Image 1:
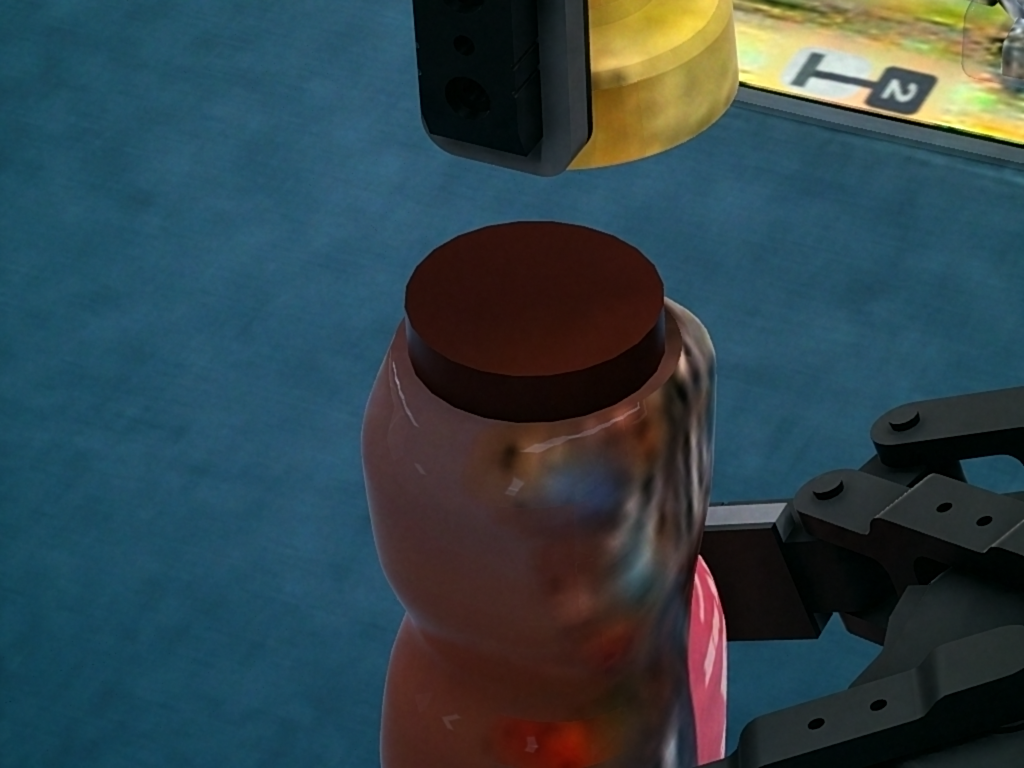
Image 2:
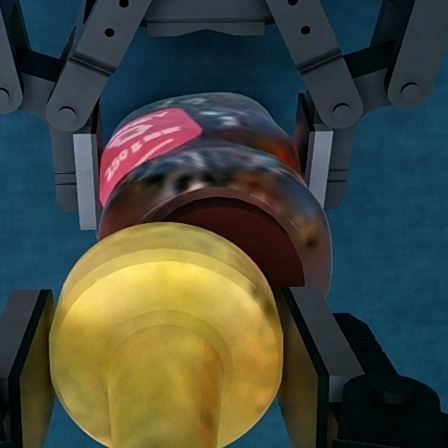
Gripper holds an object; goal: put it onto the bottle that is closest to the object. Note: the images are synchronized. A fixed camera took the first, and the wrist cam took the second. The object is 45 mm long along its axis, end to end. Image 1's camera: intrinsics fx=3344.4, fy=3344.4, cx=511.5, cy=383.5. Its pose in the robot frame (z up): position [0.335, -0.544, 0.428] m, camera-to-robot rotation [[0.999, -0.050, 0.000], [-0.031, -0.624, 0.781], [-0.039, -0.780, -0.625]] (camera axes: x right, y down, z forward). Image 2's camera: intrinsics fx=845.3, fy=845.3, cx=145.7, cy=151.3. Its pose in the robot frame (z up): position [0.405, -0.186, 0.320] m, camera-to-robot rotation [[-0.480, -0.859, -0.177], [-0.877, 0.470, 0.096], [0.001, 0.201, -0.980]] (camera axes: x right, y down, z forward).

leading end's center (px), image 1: (587, 93)
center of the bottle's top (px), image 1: (533, 294)
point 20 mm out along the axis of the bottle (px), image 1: (528, 178)
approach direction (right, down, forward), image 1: [0.04, 0.78, 0.62]
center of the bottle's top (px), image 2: (221, 287)
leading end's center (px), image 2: (165, 323)
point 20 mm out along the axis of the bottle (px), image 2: (230, 323)
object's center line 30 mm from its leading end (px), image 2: (166, 413)
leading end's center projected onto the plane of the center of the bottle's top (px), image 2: (162, 275)
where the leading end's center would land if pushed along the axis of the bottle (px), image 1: (592, 249)
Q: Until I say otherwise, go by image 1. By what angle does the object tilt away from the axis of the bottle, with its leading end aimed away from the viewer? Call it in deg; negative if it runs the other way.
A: -3
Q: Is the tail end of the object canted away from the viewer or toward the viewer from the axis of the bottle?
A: away
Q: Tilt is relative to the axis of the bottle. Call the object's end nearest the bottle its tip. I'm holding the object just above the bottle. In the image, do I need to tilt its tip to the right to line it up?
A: No
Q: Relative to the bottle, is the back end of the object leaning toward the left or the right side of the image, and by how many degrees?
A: Toward the left side, 3 degrees
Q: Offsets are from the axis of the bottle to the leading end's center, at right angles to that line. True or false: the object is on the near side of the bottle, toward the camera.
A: False
